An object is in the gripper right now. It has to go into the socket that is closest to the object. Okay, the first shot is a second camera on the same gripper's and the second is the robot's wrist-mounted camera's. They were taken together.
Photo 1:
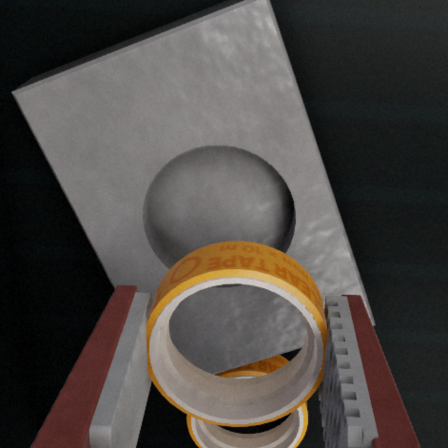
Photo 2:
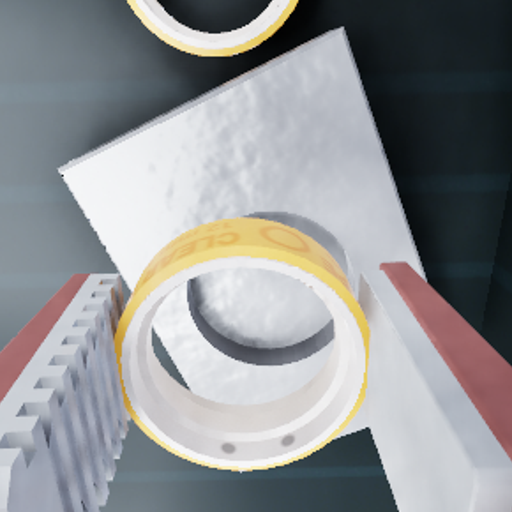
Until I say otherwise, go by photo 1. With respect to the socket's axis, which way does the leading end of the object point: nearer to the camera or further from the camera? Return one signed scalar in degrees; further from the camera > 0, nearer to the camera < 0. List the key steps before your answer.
Leading end at (238,318)
10 mm back along its center line: (236,344)
If it were straight, that would be at (237,344)
The difference has a component of 0.1 px nearer to the camera
At about 4.51 px/mm, that's 0.1 / 4.51 = 0.0 mm
Its back end leans asin(0.0 / 10) = 0° that way
Answer: 0
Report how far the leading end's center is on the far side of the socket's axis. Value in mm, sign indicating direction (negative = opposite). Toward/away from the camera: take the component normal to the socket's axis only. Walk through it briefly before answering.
Photo 1: leading end at (238,318), socket at (219,220)
Photo 2: leading end at (243,325), socket at (270,294)
Let g be the gap along the axis, d the offset away from photo 1's camera, and s the offset to the right in photo 1
s ≈ 5.9 mm
In photo 1 it looks 18.8 mm out along the axis: 0.38 g + 0.92 d - 0.04 s = 18.8
In photo 2 it looks 4.4 mm out along the axis: 0.4 g - 0.91 d - 0.12 s = 4.4
Solving: g = 30.9 mm, d = 7.9 mm
Answer: 7.9
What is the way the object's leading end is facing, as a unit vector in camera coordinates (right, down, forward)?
[0.00, -0.47, 0.88]
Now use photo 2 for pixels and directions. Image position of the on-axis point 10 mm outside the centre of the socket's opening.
(272,314)
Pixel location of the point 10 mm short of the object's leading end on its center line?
(243,359)
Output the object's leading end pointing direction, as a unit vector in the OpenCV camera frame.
[-0.02, -0.44, 0.90]
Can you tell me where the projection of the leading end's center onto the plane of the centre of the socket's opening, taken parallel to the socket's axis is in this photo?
(243,257)
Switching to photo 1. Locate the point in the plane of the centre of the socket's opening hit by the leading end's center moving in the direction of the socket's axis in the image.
(241,253)
